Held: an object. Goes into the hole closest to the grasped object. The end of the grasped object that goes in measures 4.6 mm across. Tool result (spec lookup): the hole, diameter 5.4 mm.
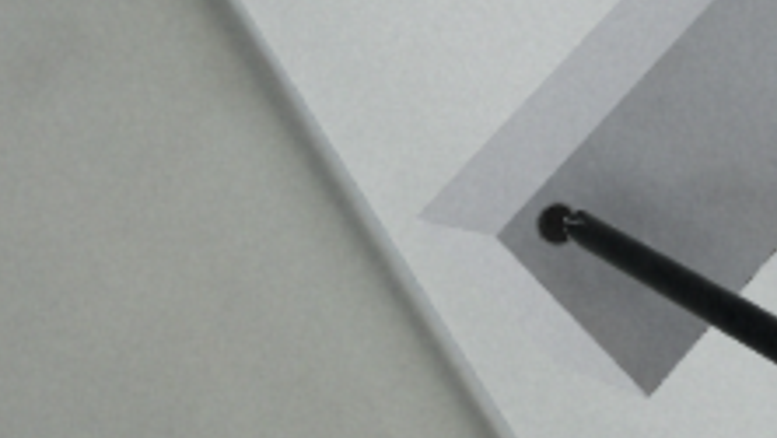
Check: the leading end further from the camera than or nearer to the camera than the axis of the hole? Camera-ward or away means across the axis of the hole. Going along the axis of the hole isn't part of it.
nearer
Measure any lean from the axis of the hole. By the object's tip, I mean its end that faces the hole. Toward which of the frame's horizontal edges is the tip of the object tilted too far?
Toward the top edge
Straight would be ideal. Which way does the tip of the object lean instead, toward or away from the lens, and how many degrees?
Toward the lens, 5°
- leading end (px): (567, 219)
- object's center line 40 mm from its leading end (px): (721, 309)
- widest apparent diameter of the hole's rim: 40 px
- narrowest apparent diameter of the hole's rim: 36 px
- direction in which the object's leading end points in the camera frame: [-0.46, -0.24, 0.86]
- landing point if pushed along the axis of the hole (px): (537, 214)
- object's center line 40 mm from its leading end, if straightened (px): (708, 245)
